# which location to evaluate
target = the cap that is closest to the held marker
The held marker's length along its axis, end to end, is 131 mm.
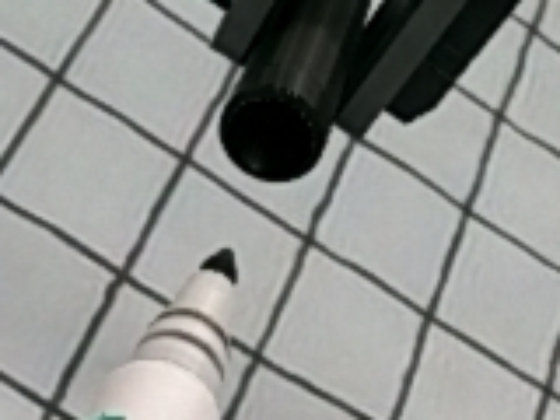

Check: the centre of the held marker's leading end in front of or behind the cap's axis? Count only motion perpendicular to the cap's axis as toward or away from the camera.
In front

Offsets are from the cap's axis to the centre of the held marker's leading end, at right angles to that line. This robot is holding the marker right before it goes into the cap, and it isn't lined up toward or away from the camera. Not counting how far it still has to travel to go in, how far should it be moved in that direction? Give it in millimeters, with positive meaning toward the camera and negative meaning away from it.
-2.9 mm

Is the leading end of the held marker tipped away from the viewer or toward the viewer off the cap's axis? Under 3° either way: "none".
none

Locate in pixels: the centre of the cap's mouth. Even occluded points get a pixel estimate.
(270, 138)

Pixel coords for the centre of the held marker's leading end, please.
(228, 251)

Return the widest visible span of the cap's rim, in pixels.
87

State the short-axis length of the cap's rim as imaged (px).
74

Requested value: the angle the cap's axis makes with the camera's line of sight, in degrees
36.8

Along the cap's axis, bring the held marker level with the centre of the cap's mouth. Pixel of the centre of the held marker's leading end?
(280, 123)
